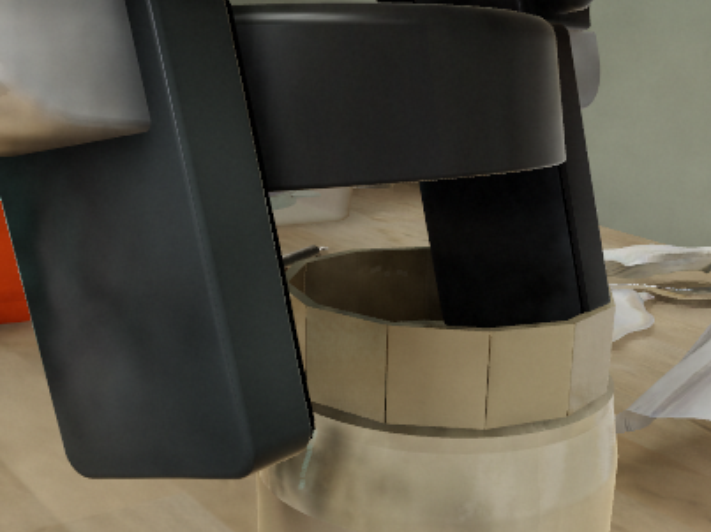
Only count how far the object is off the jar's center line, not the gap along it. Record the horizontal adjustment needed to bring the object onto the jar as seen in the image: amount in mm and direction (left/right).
13.7 mm right
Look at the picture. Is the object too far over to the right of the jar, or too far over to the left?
left
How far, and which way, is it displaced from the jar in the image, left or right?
13.7 mm left
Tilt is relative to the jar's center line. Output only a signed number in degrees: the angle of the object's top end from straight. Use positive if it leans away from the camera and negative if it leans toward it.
7
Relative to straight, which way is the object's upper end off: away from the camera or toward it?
Its upper end is off away from the camera.
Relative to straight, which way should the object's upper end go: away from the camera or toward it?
Its upper end should go toward the camera.
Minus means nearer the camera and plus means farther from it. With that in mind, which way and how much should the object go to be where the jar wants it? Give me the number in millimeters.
+19.3 mm
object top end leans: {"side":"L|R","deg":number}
{"side":"L","deg":9}
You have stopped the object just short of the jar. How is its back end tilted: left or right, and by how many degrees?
Left, 9°
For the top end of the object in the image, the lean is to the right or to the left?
left
